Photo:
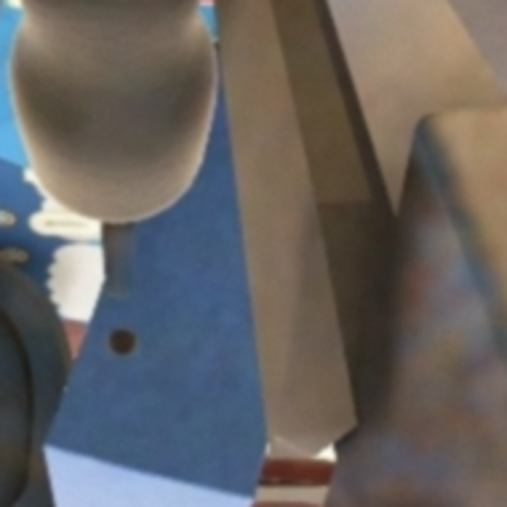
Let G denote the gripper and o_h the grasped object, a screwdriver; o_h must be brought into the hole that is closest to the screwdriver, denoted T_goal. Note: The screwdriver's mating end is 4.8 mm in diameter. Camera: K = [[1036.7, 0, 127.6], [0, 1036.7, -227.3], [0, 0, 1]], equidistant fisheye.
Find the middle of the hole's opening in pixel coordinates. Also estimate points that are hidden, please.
[122, 341]
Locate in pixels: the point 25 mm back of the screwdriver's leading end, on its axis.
[119, 260]
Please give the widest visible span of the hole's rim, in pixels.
29
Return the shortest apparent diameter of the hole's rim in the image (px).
25
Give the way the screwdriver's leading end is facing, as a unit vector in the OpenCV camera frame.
[0.00, 0.66, 0.75]
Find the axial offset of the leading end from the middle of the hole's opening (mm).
25.1
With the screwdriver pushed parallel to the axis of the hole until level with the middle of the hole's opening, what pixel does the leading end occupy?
[119, 349]
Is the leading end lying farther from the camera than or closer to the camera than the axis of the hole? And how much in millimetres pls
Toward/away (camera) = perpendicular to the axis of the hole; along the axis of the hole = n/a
1.6 mm closer
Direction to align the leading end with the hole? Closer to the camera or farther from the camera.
Farther
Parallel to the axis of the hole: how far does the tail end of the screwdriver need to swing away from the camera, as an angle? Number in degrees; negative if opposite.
12
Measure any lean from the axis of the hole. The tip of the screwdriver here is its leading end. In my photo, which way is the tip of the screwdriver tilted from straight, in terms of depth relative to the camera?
Away from the camera
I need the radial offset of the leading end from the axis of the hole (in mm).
1.7
